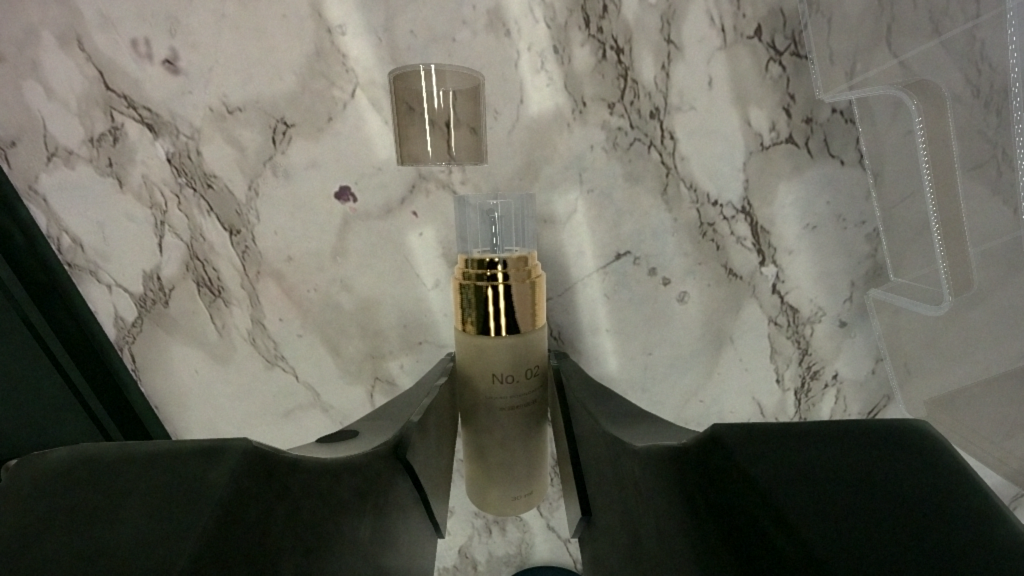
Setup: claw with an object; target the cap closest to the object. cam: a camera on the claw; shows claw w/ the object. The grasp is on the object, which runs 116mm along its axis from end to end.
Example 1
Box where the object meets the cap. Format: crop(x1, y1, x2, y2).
crop(320, 80, 680, 440)
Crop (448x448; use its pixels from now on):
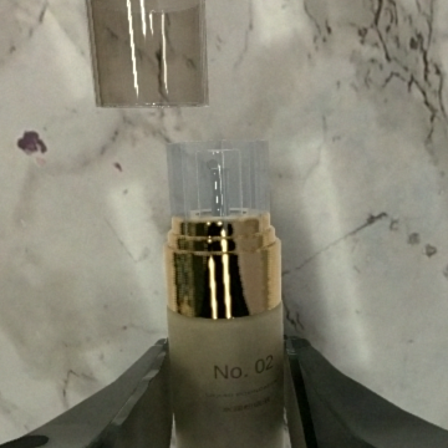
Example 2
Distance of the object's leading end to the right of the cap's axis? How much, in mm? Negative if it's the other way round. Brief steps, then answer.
Leading end at (217, 141), cap at (153, 107)
Gap along the axis ≈ 9.5 mm
Pushed straight in, it lands at (216, 104)
Its miss has a component of 62.9 px right
Scale that way ≈ 3.57 px/mm
Offset = 62.9 / 3.57 = 17.6 mm
Answer: 17.6
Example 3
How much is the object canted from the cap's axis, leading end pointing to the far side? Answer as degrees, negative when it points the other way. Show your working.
Leading end at (217, 141)
50 mm back along its center line: (224, 314)
If it were straight, that would be at (222, 310)
The difference has a component of 5.5 px to the near side
At about 1.37 px/mm, that's 5.5 / 1.37 = 4.0 mm
Its rear end leans asin(4.0 / 50) = 5° that way, so its leading end points to the far side
Answer: 5
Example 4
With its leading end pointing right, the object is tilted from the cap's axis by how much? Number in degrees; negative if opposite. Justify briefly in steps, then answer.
Leading end at (217, 141)
50 mm back along its center line: (224, 314)
If it were straight, that would be at (222, 310)
The difference has a component of 1.3 px right
At about 3.31 px/mm, that's 1.3 / 3.31 = 0.4 mm
Its rear end leans asin(0.4 / 50) = 0° that way
Answer: 0
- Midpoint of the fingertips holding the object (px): (226, 335)
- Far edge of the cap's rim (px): (156, 108)
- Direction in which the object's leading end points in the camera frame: [-0.03, -0.97, -0.22]
